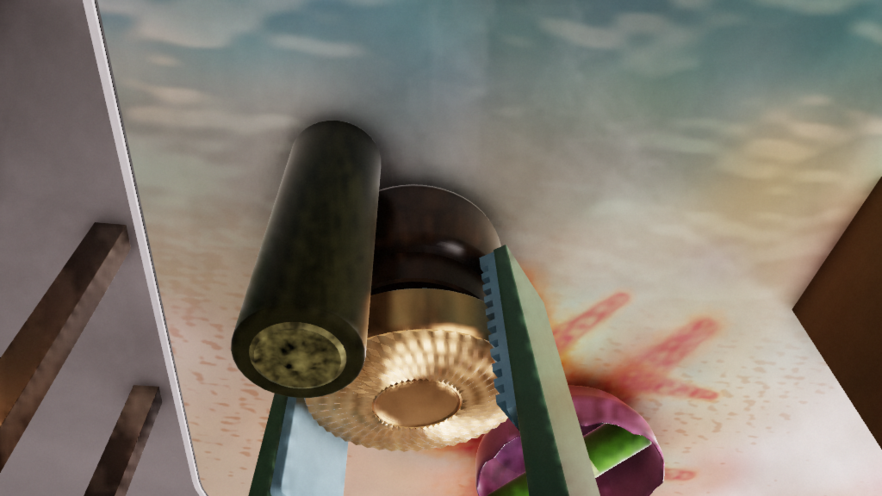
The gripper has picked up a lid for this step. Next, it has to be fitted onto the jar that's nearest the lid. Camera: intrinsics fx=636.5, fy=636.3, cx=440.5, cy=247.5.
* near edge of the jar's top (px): (413, 277)
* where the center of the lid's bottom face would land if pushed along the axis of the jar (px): (414, 344)
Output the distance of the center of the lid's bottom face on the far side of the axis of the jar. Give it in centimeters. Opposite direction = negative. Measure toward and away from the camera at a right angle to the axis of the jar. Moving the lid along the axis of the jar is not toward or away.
-0.02
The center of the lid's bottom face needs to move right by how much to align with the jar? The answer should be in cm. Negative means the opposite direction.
-0.01
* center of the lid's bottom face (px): (414, 357)
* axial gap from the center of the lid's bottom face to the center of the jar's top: 0.47 cm
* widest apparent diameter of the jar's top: 177 px
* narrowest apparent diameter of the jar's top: 124 px
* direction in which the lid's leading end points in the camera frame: [-0.08, -0.70, 0.71]
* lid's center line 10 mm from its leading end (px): (416, 391)
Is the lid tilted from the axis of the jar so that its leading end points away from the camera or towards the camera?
towards
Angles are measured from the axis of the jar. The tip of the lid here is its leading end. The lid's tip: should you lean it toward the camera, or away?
away
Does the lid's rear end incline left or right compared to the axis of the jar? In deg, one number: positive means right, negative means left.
3
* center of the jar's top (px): (413, 345)
